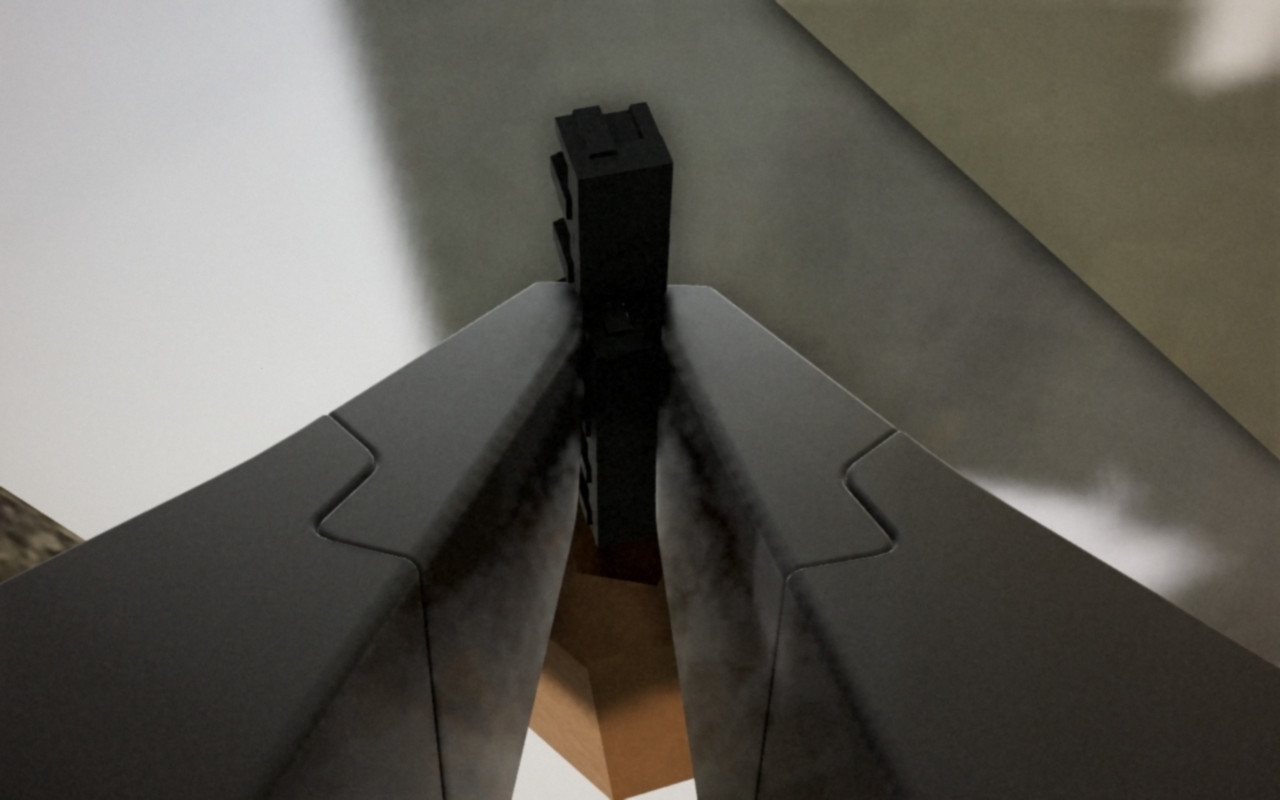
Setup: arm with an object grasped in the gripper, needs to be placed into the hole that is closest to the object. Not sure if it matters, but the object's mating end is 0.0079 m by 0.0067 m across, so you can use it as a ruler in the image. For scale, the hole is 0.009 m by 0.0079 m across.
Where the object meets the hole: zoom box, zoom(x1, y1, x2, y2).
zoom(380, 200, 850, 670)
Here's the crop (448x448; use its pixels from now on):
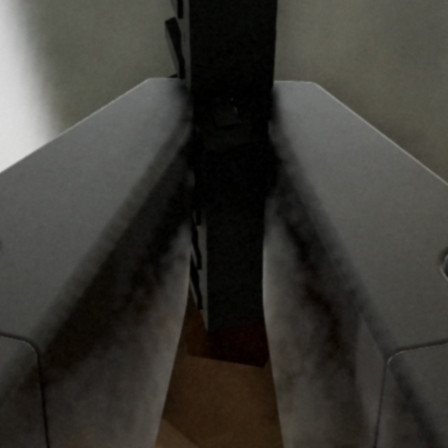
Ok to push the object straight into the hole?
Not yet. Swing the object's tail end 5 degrees left and 6 degrees away from the camera, pivoting on its leading end. Twist it 30 degrees clockwise, as seen from its tail end. Move the object 2.3 mm toward the camera. Then slide it straight in.
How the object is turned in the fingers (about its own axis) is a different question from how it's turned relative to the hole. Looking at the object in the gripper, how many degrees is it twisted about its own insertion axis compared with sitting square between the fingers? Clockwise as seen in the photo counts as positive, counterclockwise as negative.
-17°
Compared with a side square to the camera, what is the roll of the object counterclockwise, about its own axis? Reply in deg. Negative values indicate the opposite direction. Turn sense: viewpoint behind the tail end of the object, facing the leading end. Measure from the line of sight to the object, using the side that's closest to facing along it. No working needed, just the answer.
17
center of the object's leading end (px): [232, 298]
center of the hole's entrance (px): [232, 328]
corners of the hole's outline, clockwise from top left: [199, 291], [286, 304], [268, 368], [178, 353]
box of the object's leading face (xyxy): [189, 263, 276, 334]
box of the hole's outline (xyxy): [178, 291, 286, 368]
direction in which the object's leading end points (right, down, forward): [-0.02, 0.61, 0.79]
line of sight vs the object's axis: 33 degrees
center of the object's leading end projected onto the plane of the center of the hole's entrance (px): [234, 309]
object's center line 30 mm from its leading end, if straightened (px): [201, 71]
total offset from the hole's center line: 2.4 mm
